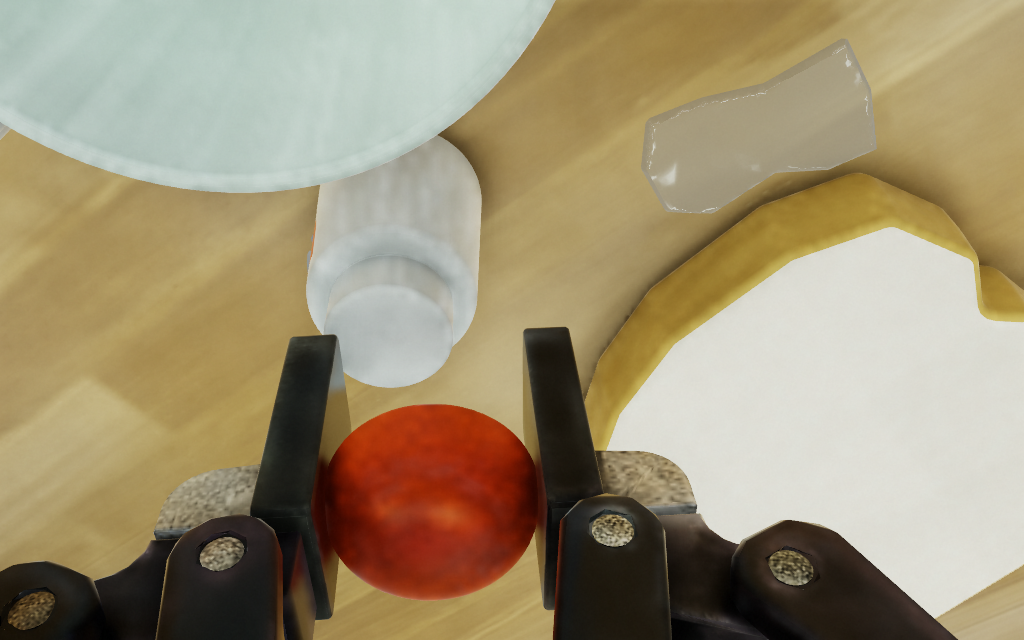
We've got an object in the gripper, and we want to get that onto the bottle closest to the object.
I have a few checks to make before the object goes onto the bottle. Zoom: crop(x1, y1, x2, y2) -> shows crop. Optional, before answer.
crop(180, 100, 630, 550)
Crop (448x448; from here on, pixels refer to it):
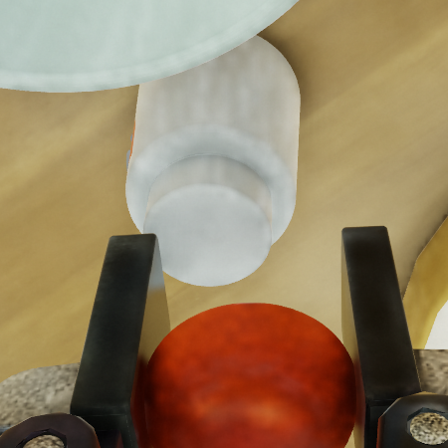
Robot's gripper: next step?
Swing the object's back end 6 degrees farther from the camera, pivoting on its leading end. Shift the object 8 mm left. Then slide it straight on.
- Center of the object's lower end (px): (251, 386)
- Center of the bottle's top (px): (207, 239)
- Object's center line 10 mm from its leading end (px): (250, 436)
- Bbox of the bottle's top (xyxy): [142, 186, 272, 288]
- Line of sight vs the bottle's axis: 38 degrees
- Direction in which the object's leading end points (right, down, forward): [-0.07, -0.50, 0.86]
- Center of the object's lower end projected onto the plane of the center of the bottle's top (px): (254, 242)
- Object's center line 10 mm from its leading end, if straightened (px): (250, 442)
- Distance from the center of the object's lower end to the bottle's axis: 8 mm
